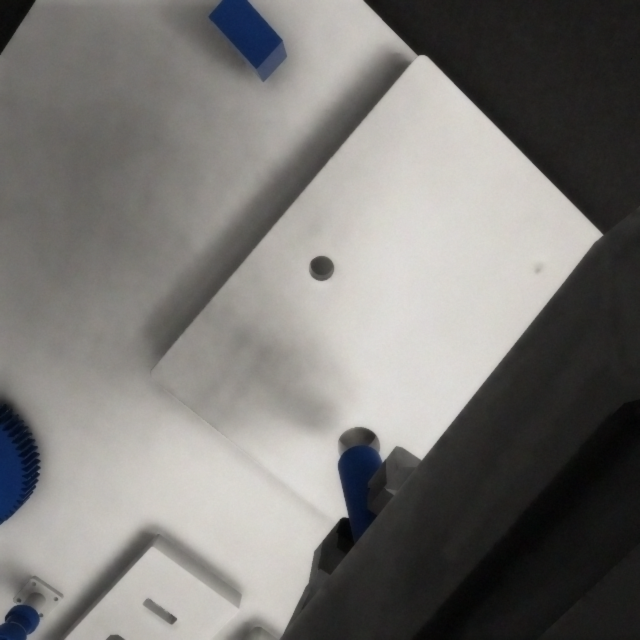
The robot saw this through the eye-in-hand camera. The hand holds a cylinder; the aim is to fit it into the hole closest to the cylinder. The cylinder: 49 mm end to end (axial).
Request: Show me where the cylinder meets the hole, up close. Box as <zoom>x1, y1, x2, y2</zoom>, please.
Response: <zoom>280, 380, 430, 530</zoom>
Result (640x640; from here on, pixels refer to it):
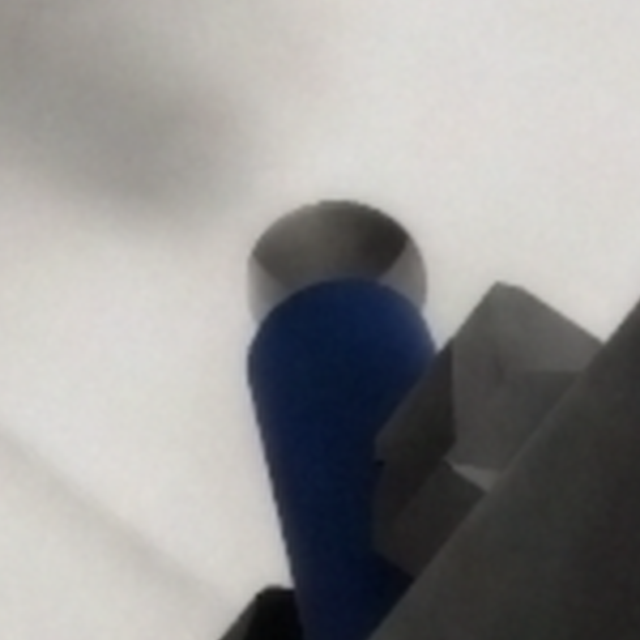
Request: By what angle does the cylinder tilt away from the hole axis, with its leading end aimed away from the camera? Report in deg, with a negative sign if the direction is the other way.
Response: -6
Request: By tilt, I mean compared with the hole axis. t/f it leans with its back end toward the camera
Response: false
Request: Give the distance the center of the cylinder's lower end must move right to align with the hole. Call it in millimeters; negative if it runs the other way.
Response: +0.4
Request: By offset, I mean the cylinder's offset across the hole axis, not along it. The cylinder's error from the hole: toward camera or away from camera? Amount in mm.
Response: Toward camera, 3.5 mm.
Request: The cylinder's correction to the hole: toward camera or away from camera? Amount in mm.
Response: Away from camera, 3.5 mm.
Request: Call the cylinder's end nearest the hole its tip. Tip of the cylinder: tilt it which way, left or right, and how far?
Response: 6° to the right
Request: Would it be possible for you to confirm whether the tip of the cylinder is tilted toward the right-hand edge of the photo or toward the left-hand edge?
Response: It is tilted toward the left-hand edge.
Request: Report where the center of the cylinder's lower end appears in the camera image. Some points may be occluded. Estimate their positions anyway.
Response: (339, 357)
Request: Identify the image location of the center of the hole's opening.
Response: (335, 284)
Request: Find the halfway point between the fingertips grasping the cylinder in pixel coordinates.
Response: (414, 546)
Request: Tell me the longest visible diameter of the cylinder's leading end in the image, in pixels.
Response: 189
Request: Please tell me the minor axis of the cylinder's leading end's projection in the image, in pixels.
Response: 158
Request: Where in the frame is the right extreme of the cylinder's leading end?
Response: (431, 341)
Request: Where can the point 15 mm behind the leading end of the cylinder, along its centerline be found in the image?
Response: (373, 473)
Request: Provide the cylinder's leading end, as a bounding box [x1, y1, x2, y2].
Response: [245, 275, 431, 437]
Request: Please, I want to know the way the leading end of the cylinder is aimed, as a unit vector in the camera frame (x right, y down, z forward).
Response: [-0.10, -0.31, 0.94]
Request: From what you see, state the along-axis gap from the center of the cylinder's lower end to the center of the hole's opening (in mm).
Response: 18.9
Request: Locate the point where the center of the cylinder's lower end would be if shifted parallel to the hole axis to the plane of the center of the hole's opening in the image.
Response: (326, 251)
